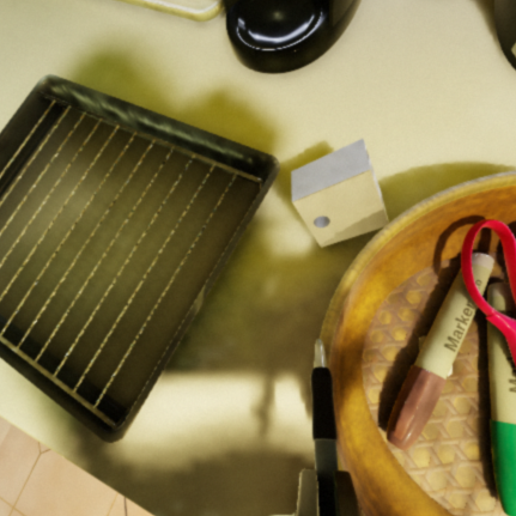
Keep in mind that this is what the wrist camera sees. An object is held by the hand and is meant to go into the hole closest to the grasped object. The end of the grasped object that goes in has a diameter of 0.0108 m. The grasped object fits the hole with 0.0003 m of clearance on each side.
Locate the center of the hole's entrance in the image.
(321, 222)
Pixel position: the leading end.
(319, 339)
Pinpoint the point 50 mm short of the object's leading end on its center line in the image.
(325, 445)
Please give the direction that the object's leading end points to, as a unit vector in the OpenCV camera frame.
[0.04, -0.85, 0.53]
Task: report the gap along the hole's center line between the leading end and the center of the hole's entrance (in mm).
93 mm
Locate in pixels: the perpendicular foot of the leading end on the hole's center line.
(332, 345)
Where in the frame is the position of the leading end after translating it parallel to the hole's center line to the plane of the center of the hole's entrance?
(311, 214)
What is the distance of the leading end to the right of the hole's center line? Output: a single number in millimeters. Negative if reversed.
-7
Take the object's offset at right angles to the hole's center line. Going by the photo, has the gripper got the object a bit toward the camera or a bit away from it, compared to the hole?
A bit toward the camera, 8 mm.
